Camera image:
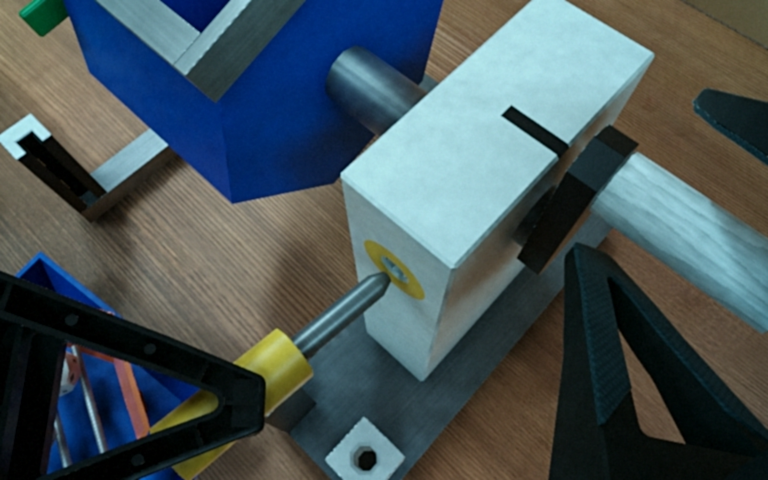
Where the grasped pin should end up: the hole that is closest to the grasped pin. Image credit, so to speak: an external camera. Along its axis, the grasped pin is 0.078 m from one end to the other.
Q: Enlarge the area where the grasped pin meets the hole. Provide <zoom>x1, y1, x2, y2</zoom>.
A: <zoom>300, 230, 410, 340</zoom>
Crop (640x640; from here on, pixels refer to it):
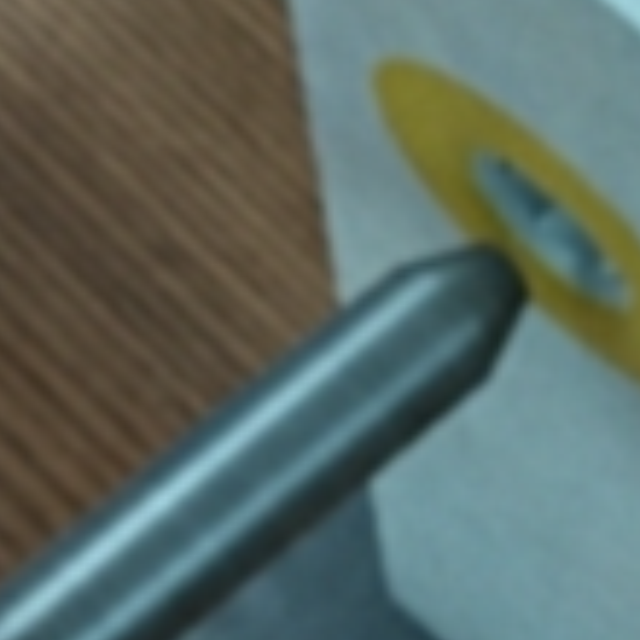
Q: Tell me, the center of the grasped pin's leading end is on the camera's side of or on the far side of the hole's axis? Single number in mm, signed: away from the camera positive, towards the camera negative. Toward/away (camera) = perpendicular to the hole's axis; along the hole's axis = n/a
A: 0
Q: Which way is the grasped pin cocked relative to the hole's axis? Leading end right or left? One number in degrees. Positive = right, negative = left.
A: 6
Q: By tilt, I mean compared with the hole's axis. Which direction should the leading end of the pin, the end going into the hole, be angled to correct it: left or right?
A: left
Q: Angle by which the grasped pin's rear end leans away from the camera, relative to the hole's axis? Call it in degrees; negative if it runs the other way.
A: -5
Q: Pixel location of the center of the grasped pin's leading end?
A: [508, 269]
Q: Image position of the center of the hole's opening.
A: [545, 232]
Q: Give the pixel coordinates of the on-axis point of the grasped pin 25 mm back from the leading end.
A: [149, 564]
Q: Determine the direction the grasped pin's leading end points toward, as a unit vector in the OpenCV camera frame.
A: [0.73, -0.58, 0.36]
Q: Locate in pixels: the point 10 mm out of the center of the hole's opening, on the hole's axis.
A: [419, 363]
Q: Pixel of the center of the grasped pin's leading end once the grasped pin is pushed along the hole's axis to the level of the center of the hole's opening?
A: [543, 232]
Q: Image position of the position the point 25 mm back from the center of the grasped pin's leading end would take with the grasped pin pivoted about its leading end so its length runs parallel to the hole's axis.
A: [182, 609]
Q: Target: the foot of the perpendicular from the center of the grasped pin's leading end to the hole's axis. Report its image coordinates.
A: [509, 269]
